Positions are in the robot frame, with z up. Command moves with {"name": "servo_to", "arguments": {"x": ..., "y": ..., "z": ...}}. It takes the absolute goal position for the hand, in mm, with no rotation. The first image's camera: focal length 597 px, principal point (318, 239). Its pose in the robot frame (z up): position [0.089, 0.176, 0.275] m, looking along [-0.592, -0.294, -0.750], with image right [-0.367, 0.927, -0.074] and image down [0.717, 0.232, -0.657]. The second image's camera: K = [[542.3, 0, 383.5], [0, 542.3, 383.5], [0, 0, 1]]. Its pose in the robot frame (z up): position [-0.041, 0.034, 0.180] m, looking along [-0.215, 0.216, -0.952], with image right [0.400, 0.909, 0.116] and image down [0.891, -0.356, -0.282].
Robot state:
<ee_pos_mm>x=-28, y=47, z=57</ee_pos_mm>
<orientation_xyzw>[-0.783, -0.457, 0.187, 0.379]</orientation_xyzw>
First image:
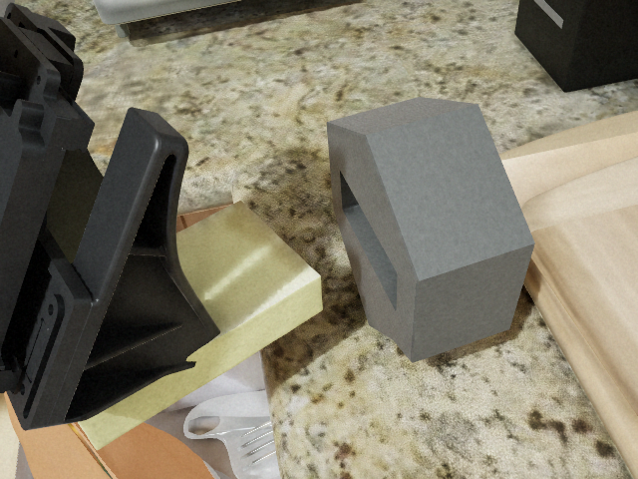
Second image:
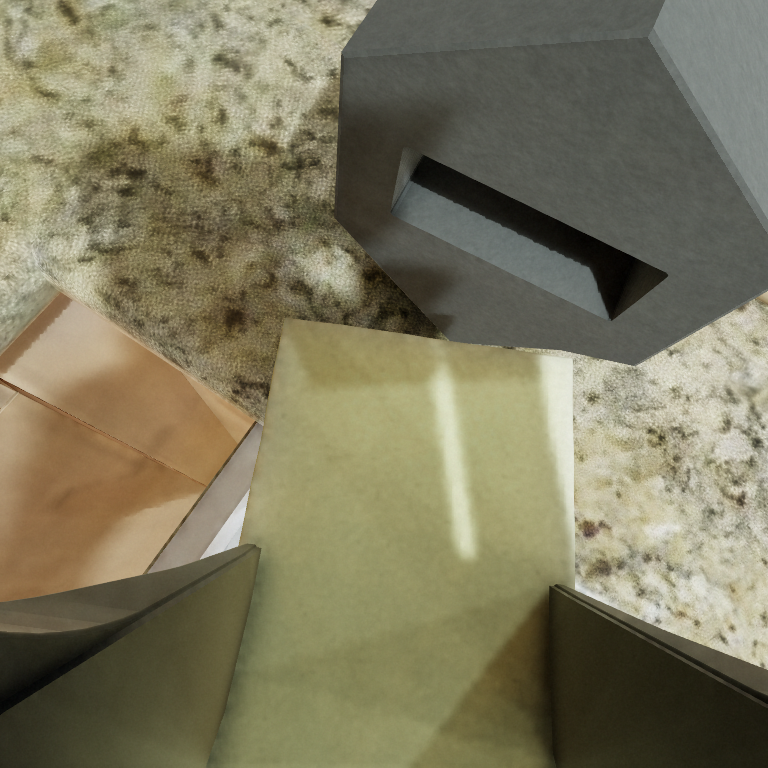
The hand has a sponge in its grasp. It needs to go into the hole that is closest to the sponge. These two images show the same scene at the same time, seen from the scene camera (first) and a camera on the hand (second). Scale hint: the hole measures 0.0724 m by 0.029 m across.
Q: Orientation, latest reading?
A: [-0.783, -0.457, 0.187, 0.379]
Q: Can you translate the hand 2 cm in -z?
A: {"name": "servo_to", "arguments": {"x": -28, "y": 47, "z": 37}}
